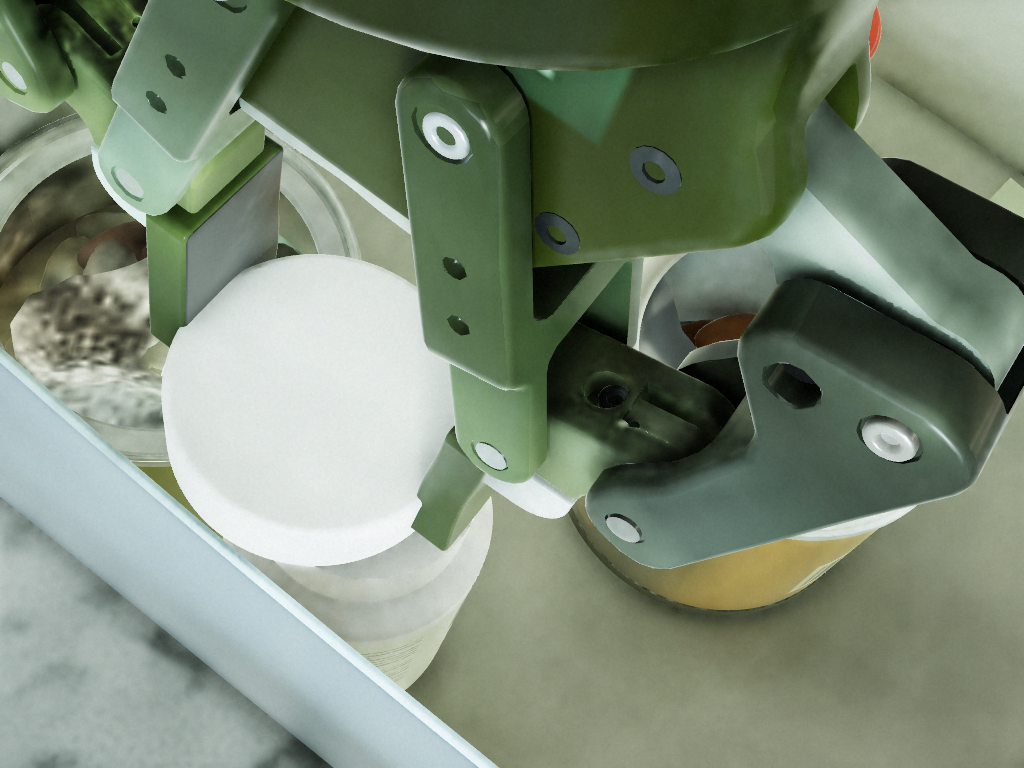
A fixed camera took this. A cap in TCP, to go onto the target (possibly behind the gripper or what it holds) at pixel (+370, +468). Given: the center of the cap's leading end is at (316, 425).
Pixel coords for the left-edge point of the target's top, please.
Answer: (254, 447)
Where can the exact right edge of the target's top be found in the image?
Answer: (484, 489)
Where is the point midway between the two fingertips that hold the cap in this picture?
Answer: (335, 401)
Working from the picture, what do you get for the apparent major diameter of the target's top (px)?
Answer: 232 px
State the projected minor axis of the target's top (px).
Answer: 212 px
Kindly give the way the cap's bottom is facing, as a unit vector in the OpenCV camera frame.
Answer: [-0.18, 0.40, 0.90]
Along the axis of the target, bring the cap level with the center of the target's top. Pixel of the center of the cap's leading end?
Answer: (309, 476)
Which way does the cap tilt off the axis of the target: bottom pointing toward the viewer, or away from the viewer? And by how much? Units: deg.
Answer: Away, 1 degree
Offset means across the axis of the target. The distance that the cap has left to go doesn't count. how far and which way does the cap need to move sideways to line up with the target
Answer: 10.3 mm right
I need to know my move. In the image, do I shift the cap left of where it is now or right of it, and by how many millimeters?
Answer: Right of it, 10.3 mm
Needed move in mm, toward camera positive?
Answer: -3.7 mm
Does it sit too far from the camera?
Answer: No.
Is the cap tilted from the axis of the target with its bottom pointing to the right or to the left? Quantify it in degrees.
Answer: 0 degrees
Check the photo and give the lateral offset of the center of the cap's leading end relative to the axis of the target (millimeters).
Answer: 10.9 mm
